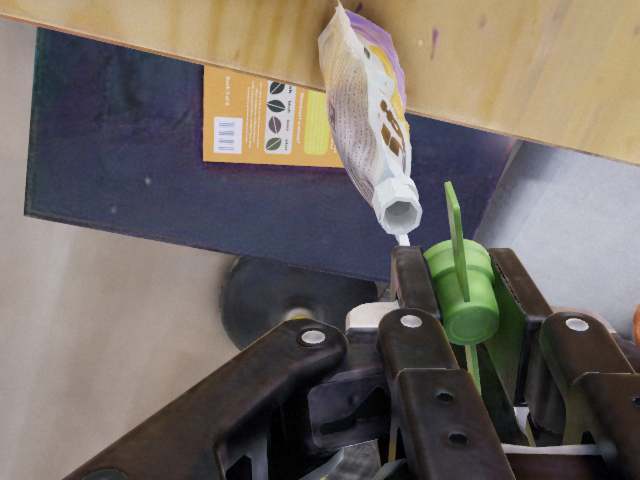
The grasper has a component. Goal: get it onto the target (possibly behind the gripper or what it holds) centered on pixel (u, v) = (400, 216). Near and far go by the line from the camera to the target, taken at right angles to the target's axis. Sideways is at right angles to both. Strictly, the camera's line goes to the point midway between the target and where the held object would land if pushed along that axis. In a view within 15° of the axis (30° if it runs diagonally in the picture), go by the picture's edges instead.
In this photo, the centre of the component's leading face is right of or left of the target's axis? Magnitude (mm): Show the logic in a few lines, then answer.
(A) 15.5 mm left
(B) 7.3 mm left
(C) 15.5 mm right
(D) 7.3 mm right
Leading end at [452, 266], target at [400, 216]
Gap along the axis ≈ 28.1 mm
Pushed straight on, it lands at [427, 213]
Its miss has a component of 26.4 px right
Scale that way ≈ 3.64 px/mm
Offset = 26.4 / 3.64 = 7.3 mm
So: D
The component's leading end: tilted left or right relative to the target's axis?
right
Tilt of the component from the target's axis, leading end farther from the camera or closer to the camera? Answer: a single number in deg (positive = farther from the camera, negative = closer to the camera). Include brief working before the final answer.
Leading end at [452, 266]
20 mm back along its center line: [472, 327]
If it were straight, that would be at [474, 315]
The difference has a component of 10.3 px farther from the camera
At about 3.56 px/mm, that's 10.3 / 3.56 = 2.9 mm
Its rear end leans asin(2.9 / 20) = 8° that way, so its leading end points closer to the camera
So: -8
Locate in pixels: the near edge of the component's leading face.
[441, 240]
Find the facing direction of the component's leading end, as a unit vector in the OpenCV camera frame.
[-0.07, -0.63, 0.77]
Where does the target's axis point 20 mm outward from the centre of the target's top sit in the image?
[414, 253]
